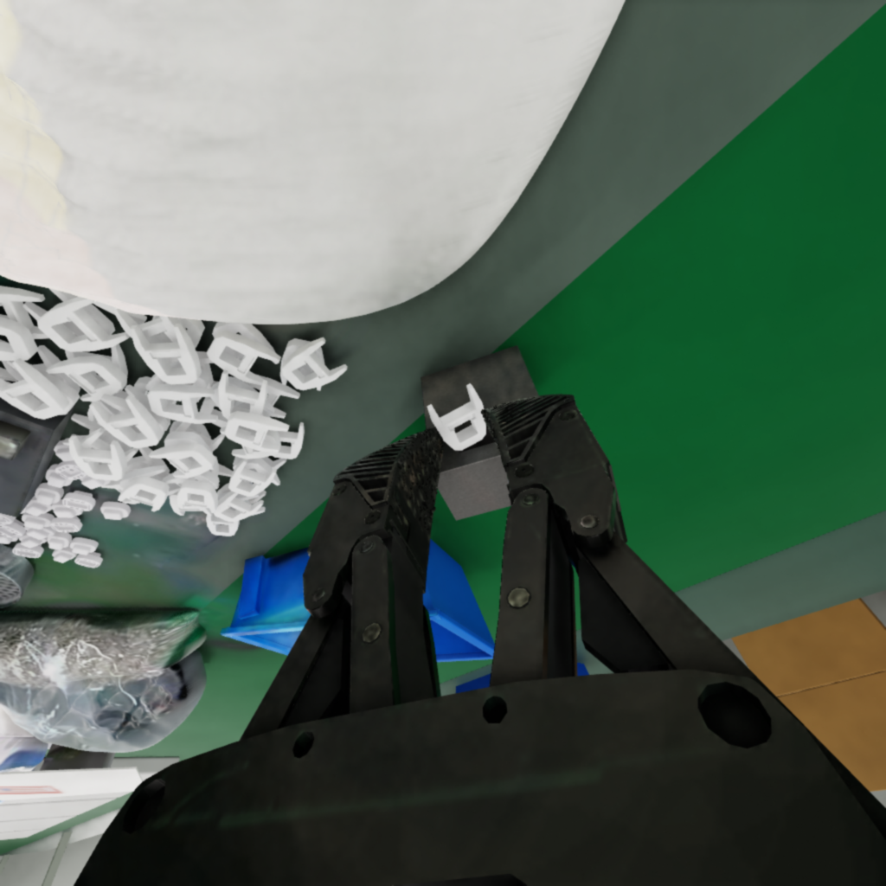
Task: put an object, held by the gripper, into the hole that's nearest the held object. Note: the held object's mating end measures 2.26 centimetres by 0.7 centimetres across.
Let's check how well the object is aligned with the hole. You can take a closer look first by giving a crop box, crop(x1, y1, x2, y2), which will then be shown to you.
crop(420, 360, 550, 490)
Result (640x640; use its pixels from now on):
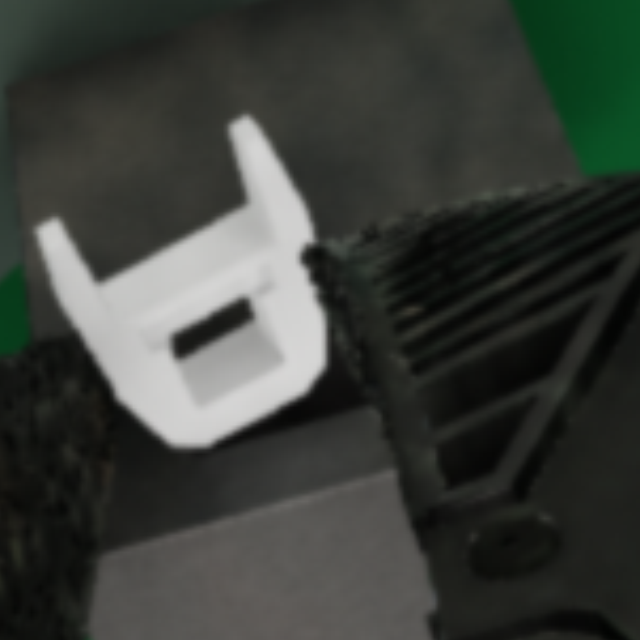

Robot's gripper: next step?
Swing the object's rear end 4° to the far side, pivoting on its leading end. Turn it 15° clockwise, as seen from its rear end. Shift the object 5.1 mm right. Then slide it straight in.

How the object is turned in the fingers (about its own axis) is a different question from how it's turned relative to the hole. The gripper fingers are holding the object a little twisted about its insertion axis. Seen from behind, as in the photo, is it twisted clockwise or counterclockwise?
Counterclockwise

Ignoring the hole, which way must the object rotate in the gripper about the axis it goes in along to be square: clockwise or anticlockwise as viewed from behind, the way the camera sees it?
clockwise
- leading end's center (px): (243,399)
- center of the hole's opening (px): (295,388)
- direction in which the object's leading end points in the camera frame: [0.30, 0.59, 0.75]
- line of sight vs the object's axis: 40°
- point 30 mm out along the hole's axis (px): (210,164)
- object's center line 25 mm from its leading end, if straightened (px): (168,217)
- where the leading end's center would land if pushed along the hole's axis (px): (246,409)
